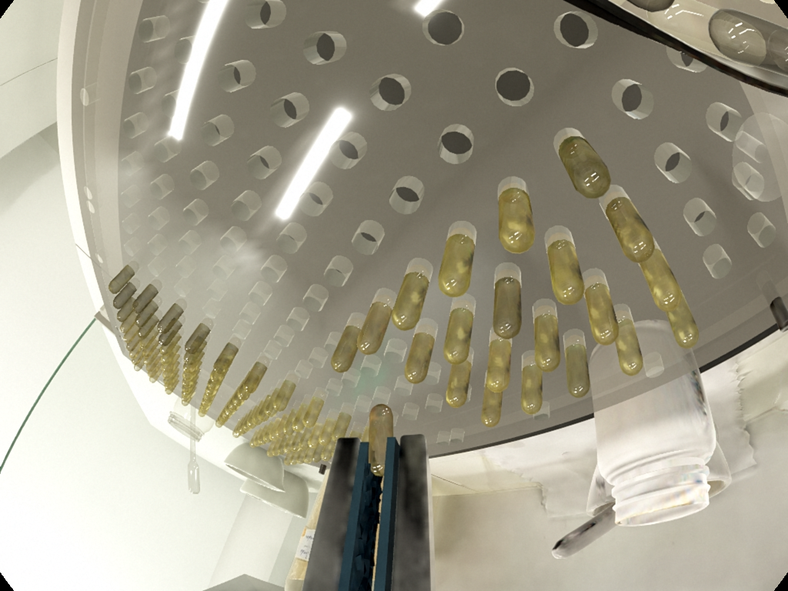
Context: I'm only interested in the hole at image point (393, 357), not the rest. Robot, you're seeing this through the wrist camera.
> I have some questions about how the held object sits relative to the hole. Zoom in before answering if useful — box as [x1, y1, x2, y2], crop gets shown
[250, 290, 500, 540]
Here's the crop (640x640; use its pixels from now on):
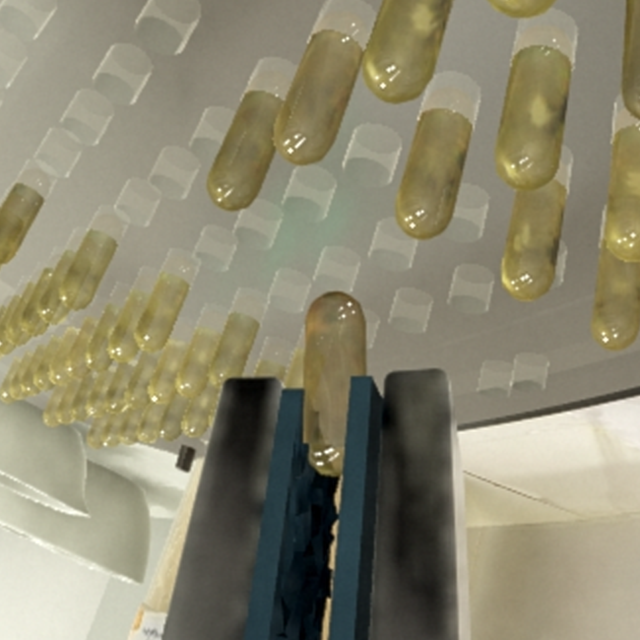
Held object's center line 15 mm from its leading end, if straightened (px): [293, 426]
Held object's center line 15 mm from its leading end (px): [335, 431]
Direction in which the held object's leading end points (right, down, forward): [-0.02, -0.71, 0.71]
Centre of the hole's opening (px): [367, 172]
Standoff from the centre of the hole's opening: 21.0 mm
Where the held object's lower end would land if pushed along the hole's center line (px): [384, 137]
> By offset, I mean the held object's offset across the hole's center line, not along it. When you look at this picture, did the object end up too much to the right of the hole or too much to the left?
right
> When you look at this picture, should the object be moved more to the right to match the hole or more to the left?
left
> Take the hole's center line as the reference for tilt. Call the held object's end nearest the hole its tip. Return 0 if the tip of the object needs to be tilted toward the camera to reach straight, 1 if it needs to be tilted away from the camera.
0
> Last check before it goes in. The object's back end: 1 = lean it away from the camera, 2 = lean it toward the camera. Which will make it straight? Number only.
1
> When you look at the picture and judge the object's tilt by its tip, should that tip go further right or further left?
The tip should go further right.
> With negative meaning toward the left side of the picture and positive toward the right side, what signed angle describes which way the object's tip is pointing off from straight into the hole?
-15°
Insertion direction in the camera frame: [0.25, -0.68, 0.68]
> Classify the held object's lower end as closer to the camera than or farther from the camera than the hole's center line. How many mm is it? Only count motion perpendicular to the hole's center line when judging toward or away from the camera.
Closer, 8.4 mm
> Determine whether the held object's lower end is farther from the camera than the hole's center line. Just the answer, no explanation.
No
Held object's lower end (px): [335, 293]
